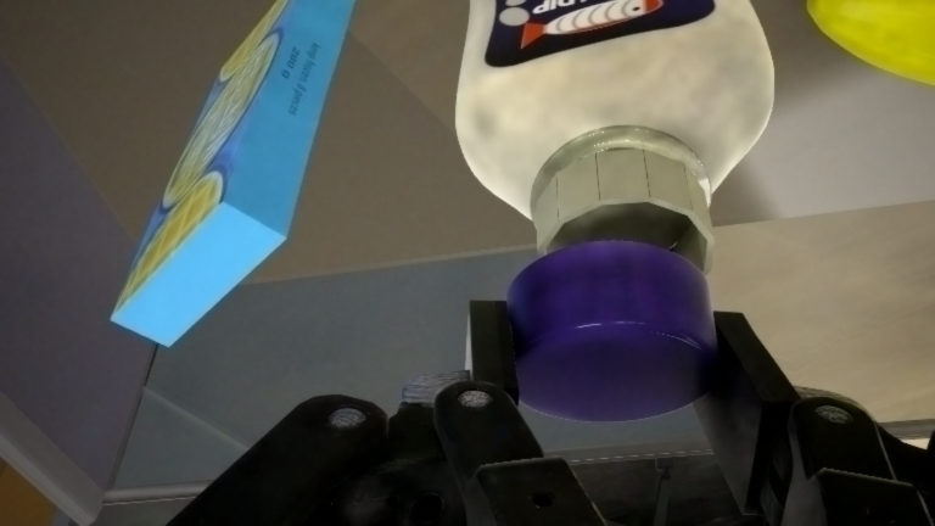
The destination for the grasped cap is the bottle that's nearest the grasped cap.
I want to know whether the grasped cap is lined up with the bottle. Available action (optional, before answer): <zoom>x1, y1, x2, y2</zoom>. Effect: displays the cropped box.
<zoom>430, 80, 800, 450</zoom>
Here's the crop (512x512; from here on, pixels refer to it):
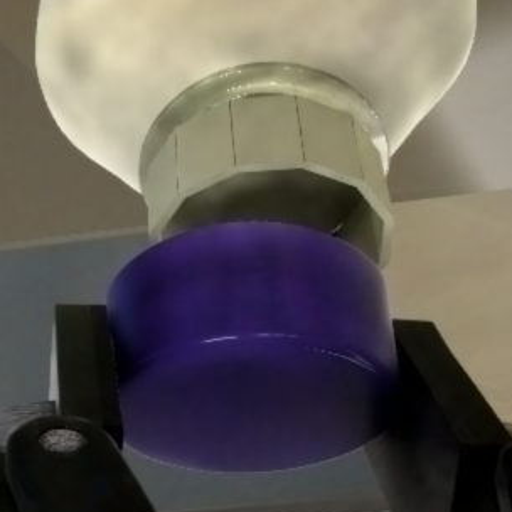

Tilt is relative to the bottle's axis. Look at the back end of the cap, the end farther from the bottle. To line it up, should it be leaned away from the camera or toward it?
Toward it

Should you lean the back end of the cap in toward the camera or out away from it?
toward

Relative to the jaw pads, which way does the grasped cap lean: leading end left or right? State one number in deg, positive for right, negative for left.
0

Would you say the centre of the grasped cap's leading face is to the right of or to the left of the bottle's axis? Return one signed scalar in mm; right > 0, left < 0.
-5

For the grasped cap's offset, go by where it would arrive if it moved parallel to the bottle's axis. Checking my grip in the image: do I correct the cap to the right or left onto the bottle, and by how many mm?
Right, 5 mm

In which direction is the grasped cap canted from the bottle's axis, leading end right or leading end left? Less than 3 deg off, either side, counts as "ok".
ok

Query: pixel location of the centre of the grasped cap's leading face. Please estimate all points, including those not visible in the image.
[240, 303]

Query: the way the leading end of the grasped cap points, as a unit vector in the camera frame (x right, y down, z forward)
[0.02, -0.83, 0.56]

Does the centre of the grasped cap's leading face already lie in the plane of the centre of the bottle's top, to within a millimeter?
No

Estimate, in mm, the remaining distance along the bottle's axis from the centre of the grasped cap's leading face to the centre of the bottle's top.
10 mm

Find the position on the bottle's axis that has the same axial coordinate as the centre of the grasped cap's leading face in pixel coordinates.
[276, 302]

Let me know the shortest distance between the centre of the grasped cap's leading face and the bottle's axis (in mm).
5 mm
